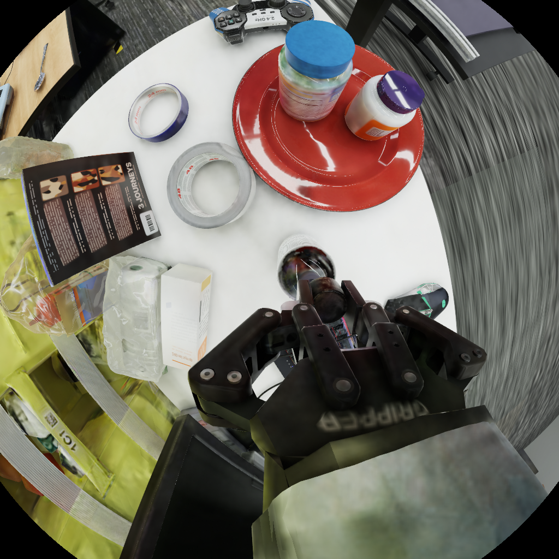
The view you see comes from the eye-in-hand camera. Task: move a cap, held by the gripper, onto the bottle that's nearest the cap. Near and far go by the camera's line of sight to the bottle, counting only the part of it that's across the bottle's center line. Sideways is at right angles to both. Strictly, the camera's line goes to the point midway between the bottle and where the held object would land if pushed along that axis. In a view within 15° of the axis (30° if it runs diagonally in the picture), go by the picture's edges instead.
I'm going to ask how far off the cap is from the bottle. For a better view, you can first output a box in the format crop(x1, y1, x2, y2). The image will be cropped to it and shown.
crop(280, 240, 380, 340)
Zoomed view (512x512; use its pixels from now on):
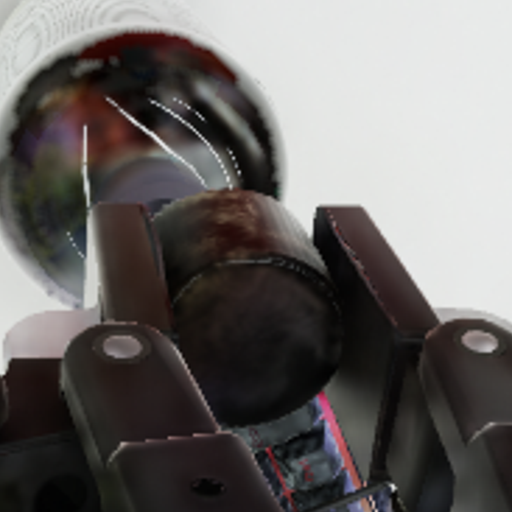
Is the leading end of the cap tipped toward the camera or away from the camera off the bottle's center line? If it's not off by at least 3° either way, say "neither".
Toward
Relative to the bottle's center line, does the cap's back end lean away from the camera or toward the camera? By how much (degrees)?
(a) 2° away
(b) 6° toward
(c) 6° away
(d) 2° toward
c
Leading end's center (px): (220, 273)
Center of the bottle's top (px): (165, 246)
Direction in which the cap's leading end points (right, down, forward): [-0.01, -0.41, 0.91]
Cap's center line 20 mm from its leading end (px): (247, 347)
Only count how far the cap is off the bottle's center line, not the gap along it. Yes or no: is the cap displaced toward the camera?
Yes
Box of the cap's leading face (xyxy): [126, 187, 313, 354]
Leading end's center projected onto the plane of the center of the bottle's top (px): (192, 213)
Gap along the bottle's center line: 26.4 mm
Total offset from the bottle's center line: 7.1 mm
